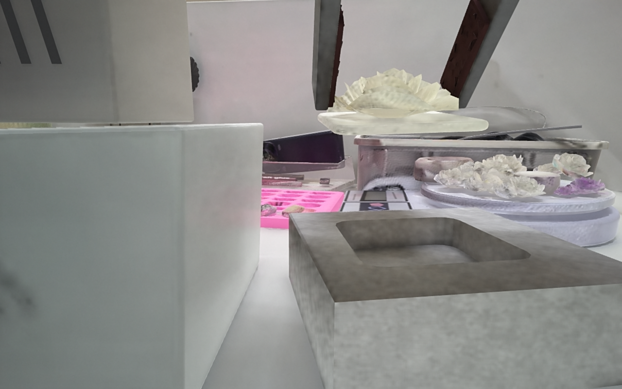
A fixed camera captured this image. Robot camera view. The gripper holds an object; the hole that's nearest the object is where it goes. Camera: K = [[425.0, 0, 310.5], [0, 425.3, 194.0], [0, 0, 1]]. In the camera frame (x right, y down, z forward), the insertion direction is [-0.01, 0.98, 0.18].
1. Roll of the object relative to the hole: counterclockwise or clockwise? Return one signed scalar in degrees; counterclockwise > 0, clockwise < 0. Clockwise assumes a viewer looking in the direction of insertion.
-1

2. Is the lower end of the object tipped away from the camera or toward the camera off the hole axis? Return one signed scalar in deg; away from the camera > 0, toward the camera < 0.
5

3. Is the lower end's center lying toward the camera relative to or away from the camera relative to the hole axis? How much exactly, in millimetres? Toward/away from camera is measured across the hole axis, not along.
Away, 14 mm

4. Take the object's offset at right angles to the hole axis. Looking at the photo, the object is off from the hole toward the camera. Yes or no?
No

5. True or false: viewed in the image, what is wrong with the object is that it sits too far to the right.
False

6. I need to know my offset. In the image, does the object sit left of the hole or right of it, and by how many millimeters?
Left of it, 14 mm

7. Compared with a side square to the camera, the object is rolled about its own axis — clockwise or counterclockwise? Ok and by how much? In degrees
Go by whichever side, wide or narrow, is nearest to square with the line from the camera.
Counterclockwise, 19°
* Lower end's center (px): (390, 124)
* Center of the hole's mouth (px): (418, 236)
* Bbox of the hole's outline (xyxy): [326, 216, 542, 268]
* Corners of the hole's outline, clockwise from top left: (326, 220), (451, 216), (542, 258), (366, 268)
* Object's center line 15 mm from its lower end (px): (391, 89)
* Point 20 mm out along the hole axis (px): (420, 190)
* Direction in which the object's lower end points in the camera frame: [0.01, 0.96, 0.26]
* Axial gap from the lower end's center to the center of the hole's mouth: 47 mm
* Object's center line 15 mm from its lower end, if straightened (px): (391, 90)
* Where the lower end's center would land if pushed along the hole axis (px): (386, 226)
